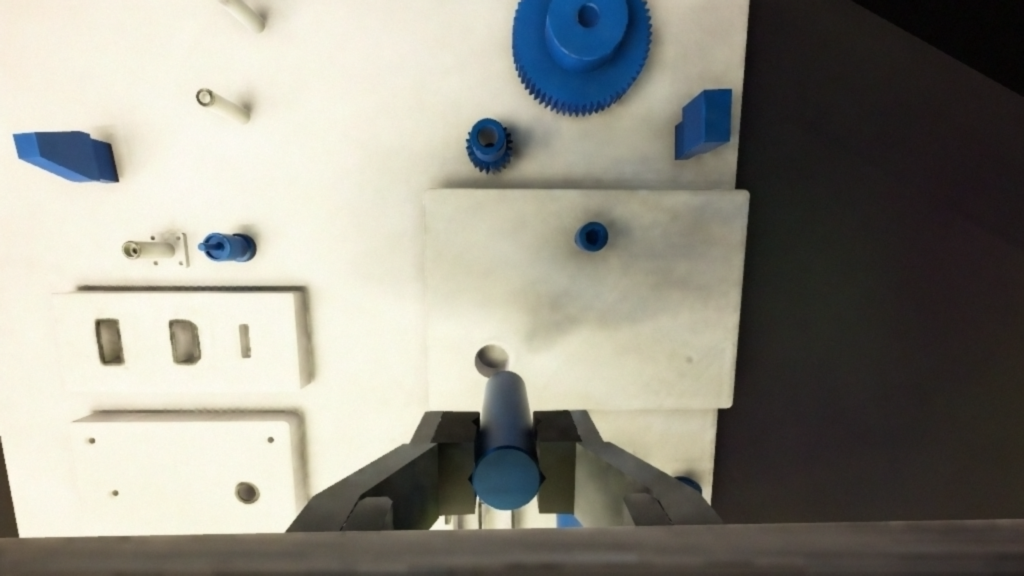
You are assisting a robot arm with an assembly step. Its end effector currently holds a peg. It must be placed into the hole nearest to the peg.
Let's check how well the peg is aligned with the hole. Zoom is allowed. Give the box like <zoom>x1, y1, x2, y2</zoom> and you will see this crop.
<zoom>390, 320, 610, 540</zoom>
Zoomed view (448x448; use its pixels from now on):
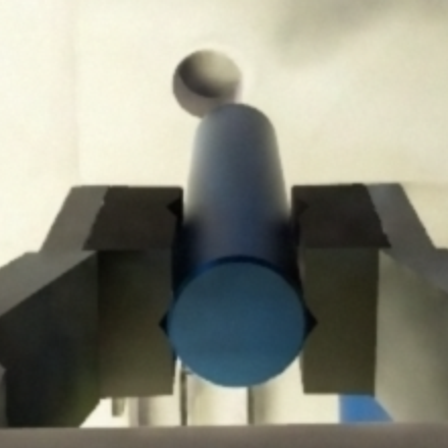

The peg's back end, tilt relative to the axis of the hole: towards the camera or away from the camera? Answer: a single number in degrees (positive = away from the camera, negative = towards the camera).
-1

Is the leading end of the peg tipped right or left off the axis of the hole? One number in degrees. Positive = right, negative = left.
-1

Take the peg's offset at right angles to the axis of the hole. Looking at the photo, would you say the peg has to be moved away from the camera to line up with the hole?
Yes

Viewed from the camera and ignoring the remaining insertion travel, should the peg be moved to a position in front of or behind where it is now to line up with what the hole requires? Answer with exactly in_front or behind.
behind
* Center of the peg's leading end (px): [235, 142]
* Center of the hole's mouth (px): [208, 84]
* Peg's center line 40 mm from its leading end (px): [237, 274]
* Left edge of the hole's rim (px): [172, 81]
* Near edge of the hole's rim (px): [211, 49]
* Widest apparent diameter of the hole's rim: 71 px
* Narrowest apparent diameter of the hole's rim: 68 px
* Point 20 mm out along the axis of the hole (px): [203, 117]
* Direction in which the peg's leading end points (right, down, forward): [-0.03, -0.09, 1.00]
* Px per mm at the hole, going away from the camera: 4.1
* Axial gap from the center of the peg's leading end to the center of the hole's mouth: 32.9 mm
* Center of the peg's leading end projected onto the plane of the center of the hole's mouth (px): [236, 83]
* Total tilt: 2°
